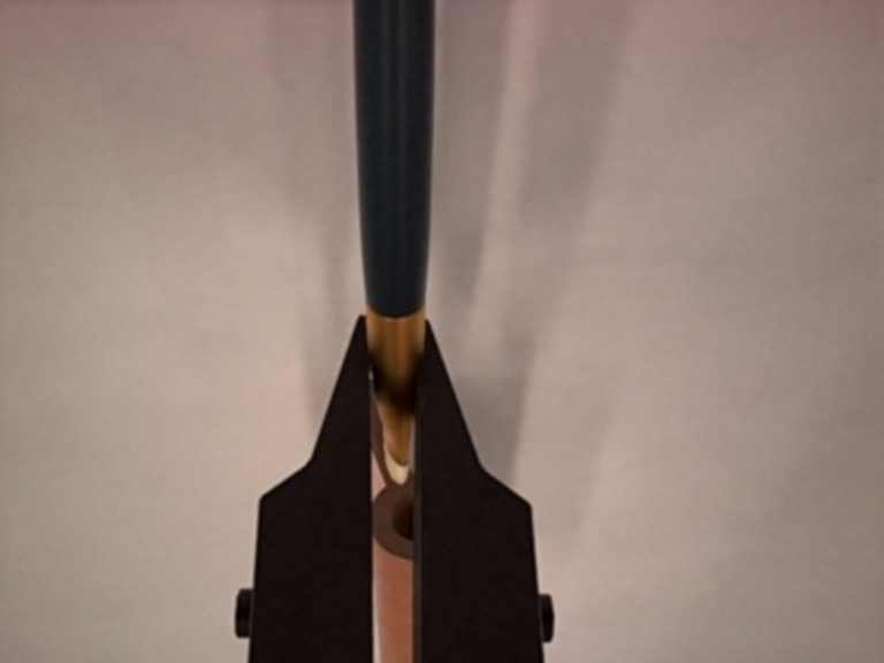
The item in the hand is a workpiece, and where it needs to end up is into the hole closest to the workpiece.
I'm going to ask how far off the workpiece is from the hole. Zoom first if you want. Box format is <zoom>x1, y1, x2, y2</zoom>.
<zoom>280, 370, 500, 590</zoom>
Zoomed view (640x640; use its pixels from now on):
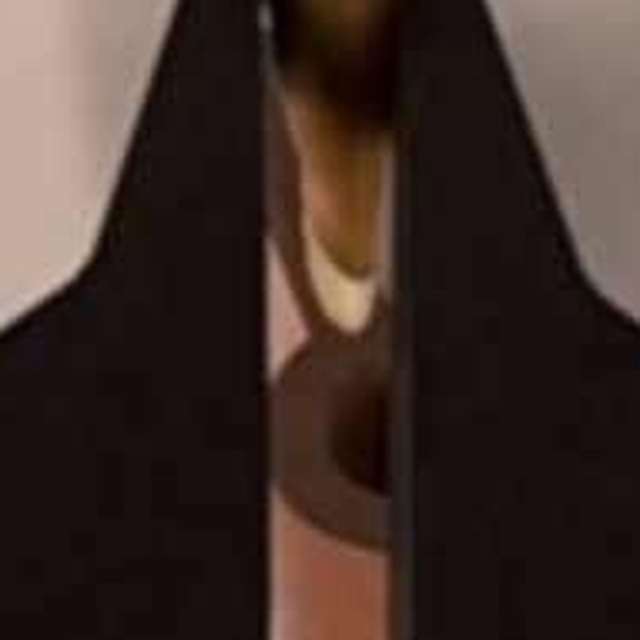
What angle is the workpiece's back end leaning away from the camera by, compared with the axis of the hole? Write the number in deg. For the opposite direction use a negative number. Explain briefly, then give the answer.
Leading end at (339, 310)
20 mm back along its center line: (338, 104)
If it were straight, that would be at (331, 97)
The difference has a component of 7.4 px towards the camera
At about 16.91 px/mm, that's 7.4 / 16.91 = 0.4 mm
Its back end leans asin(0.4 / 20) = 1° that way, so its leading end points away from the camera
Answer: -1
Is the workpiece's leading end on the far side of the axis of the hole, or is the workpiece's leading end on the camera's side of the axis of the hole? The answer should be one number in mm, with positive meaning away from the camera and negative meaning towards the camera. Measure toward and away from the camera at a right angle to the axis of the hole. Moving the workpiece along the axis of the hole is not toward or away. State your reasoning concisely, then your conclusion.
Leading end at (339, 310), hole at (400, 426)
Gap along the axis ≈ 5.4 mm
Pushed straight in, it lands at (341, 361)
Its miss has a component of 66.9 px away from the camera
Scale that way ≈ 16.1 px/mm
Offset = 66.9 / 16.1 = 4.2 mm
Answer: 4.2
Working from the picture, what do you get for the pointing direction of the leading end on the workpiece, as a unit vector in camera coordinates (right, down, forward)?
[-0.03, 0.61, 0.79]
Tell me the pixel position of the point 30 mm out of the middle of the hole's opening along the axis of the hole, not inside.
(398, 112)
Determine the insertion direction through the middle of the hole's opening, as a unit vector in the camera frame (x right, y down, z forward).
[-0.02, 0.63, 0.78]
